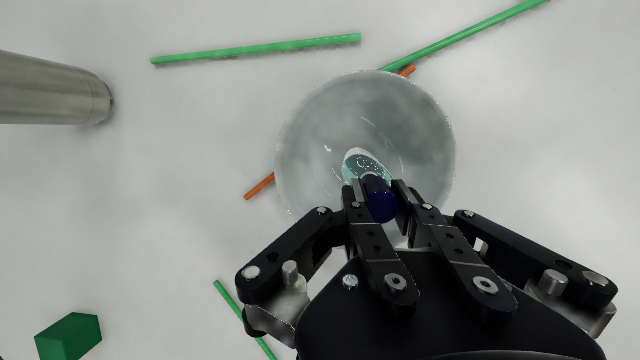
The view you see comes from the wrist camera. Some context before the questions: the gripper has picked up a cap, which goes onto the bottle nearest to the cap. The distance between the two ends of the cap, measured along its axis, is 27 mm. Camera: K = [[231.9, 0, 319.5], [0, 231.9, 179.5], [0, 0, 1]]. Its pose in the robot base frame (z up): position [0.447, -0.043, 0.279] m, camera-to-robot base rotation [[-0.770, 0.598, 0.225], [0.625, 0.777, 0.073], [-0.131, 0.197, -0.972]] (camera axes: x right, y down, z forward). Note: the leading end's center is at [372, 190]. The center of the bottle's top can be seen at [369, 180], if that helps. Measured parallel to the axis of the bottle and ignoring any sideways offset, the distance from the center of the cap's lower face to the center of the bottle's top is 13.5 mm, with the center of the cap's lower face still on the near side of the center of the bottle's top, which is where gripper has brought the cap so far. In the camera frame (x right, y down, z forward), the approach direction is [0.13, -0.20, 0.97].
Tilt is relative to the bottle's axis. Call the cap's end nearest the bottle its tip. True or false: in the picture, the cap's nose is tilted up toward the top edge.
True

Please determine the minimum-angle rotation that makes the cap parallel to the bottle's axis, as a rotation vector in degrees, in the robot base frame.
[13, -3, 0]

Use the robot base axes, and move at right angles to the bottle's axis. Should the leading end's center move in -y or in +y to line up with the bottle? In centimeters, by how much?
-y, 0.42 cm

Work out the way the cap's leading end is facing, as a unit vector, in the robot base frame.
[-0.06, -0.23, -0.97]

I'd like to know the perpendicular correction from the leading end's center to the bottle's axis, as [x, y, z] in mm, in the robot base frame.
[-1.2, -4.2, 0.0]

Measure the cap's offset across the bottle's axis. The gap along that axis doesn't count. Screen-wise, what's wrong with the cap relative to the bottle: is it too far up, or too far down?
It's too far down on the screen.

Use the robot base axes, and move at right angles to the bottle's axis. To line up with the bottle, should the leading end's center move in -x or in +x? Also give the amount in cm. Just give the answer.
-x, 0.12 cm

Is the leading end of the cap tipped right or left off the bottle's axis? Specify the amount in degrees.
Left, 6°

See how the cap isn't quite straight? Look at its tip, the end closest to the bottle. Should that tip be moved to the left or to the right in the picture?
Right
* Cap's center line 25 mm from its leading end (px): [379, 207]
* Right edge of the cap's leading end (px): [389, 189]
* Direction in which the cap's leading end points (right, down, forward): [0.03, -0.40, 0.92]
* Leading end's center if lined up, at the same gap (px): [370, 184]
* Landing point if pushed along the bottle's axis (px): [371, 186]
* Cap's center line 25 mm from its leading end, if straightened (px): [376, 199]
